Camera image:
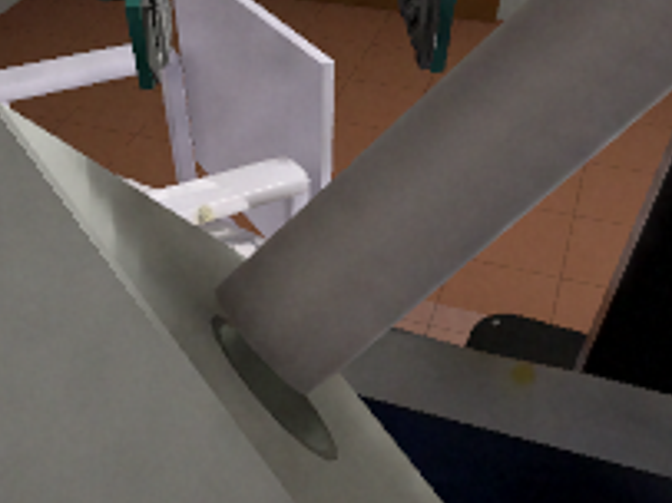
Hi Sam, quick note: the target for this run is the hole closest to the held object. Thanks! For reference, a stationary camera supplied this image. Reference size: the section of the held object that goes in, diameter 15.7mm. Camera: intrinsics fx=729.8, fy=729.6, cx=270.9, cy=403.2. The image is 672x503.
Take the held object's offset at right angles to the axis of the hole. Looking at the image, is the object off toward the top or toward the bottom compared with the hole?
It's off toward the top of the image.
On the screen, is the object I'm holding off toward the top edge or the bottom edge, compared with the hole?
top
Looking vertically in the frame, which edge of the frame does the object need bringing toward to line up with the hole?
The bottom edge
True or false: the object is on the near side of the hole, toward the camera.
False
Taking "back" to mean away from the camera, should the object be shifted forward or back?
forward
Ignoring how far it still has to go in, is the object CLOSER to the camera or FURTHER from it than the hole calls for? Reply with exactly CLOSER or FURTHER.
FURTHER
